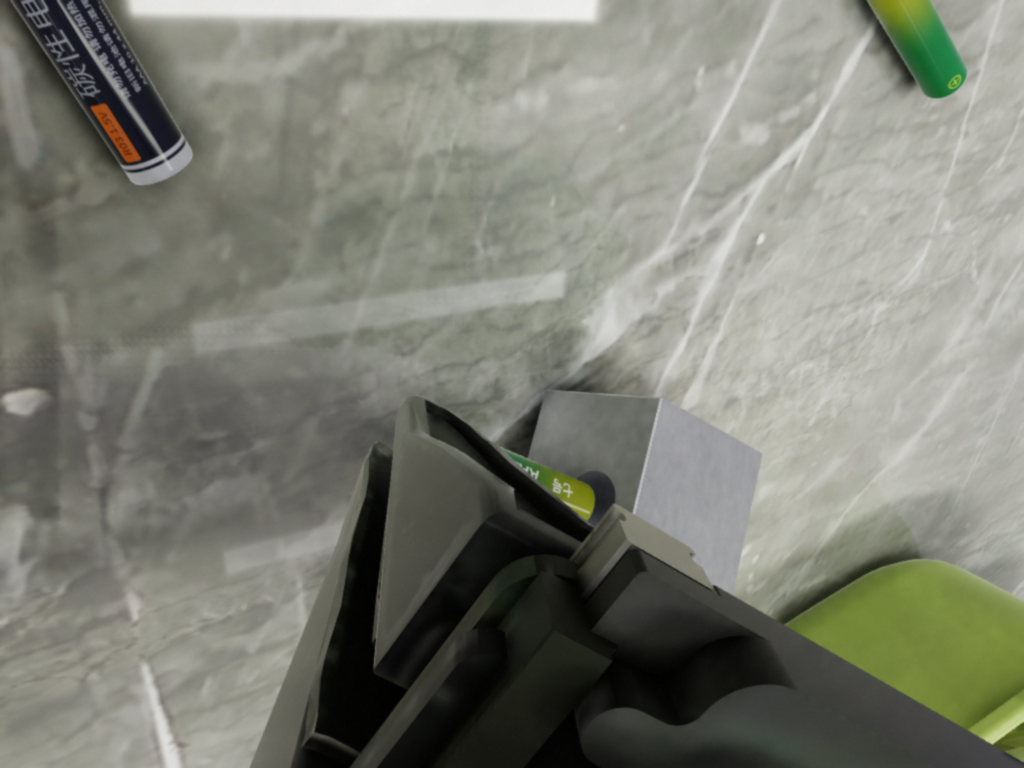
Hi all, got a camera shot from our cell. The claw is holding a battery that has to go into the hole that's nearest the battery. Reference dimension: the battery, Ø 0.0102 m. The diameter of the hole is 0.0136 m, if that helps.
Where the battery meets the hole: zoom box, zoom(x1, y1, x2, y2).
zoom(530, 430, 660, 560)
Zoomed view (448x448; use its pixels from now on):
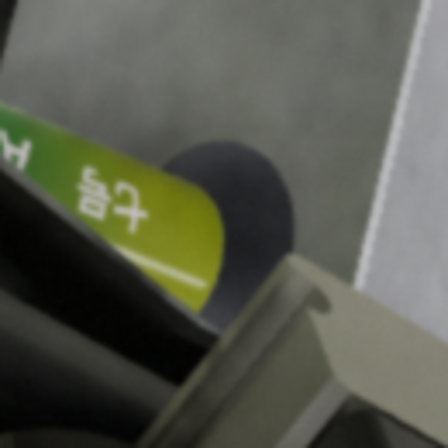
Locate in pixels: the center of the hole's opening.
(206,244)
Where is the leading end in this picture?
(170,262)
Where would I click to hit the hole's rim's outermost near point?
(287,273)
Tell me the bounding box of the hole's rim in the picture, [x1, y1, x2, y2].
[123, 140, 293, 351]
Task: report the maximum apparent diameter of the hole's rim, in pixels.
216 px
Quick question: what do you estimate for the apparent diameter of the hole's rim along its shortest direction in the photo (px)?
165 px
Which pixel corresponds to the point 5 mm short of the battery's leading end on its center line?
(112,239)
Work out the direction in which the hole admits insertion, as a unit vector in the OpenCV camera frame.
[0.67, 0.32, 0.67]
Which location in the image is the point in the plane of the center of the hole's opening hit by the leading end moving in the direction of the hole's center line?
(196,272)
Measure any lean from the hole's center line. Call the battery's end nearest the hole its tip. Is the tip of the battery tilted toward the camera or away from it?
toward
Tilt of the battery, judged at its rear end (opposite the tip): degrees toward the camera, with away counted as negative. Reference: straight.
-9°
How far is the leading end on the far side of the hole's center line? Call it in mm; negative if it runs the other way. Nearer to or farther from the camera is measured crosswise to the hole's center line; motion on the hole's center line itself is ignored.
+0.1
